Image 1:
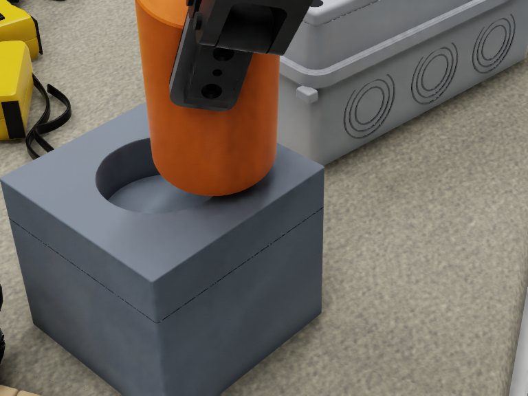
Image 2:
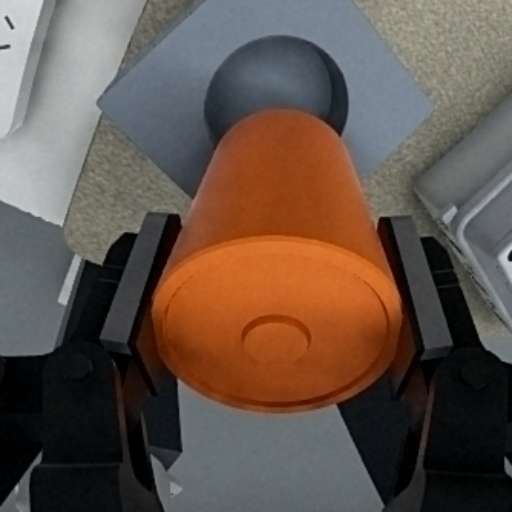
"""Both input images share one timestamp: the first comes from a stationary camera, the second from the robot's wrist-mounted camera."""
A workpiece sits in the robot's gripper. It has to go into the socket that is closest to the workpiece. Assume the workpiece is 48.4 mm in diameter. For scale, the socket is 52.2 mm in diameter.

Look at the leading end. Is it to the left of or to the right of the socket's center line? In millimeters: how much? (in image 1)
21 mm right
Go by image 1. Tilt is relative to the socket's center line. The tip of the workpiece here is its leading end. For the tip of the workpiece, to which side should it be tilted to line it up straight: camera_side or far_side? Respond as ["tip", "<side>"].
["tip", "camera_side"]
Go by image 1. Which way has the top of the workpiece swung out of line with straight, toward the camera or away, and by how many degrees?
Toward the camera, 13°
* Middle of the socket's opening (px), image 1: [162, 172]
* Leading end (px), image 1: [214, 149]
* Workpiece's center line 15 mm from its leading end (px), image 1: [213, 122]
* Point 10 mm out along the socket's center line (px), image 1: [160, 151]
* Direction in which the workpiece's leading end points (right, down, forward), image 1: [-0.01, 0.64, 0.77]
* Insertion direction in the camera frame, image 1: [0.02, 0.80, 0.60]
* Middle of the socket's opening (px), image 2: [279, 109]
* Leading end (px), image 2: [281, 175]
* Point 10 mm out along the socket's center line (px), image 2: [285, 117]
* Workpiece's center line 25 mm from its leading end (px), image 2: [280, 209]
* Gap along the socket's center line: 10 mm
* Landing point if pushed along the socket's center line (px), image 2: [275, 165]
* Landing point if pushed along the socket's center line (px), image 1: [215, 170]
